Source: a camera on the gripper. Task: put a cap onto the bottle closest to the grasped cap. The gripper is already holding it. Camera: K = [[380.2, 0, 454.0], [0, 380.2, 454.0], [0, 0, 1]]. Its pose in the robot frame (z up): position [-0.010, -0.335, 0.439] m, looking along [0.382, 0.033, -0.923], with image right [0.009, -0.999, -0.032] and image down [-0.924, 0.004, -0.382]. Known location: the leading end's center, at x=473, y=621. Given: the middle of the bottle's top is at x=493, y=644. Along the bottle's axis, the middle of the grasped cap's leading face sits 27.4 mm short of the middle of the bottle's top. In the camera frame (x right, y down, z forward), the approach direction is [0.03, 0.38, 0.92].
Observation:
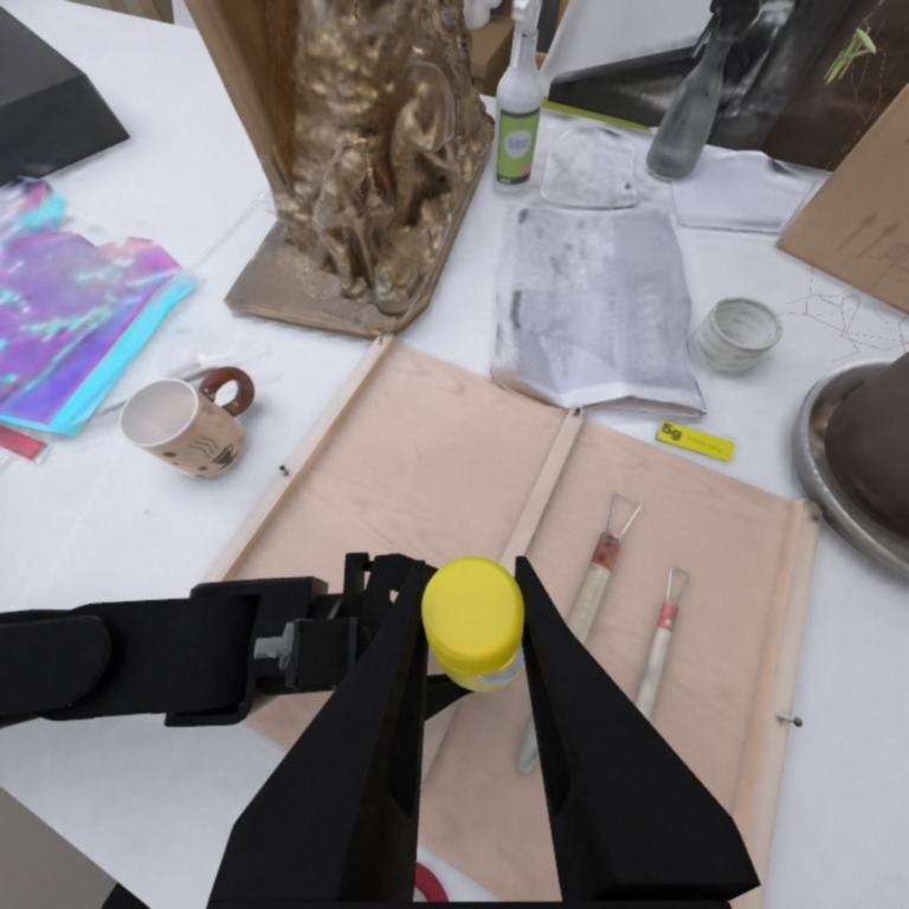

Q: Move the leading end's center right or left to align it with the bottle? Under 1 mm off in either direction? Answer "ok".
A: right
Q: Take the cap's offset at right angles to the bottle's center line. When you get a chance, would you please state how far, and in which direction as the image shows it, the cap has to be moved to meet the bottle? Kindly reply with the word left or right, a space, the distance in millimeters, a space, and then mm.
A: right 8 mm
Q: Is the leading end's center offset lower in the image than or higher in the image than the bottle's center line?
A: higher
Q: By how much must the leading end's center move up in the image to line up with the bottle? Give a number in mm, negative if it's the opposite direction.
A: -8
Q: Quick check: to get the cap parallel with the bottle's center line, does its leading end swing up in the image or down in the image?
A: up
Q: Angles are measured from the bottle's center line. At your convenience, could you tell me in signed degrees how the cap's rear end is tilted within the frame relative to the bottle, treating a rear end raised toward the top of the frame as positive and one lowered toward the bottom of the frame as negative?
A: +18°
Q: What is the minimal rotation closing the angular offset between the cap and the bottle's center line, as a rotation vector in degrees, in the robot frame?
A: [2, -18, 0]
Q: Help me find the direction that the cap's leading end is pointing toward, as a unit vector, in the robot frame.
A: [-0.31, -0.04, -0.95]
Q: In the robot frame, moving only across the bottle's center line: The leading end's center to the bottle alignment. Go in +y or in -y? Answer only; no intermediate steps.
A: -y
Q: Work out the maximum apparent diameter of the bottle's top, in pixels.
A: 74 px
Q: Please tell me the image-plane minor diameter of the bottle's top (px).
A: 66 px
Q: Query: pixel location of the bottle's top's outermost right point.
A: x=527, y=644
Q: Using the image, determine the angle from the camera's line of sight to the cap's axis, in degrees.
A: 17 deg
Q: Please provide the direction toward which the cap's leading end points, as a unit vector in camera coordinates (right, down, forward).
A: [0.07, 0.65, 0.76]
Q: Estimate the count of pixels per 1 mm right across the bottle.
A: 2.6
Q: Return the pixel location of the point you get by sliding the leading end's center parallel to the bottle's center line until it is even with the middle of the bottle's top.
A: x=472, y=620
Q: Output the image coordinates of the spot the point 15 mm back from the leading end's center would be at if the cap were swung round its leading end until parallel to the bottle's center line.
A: x=474, y=623
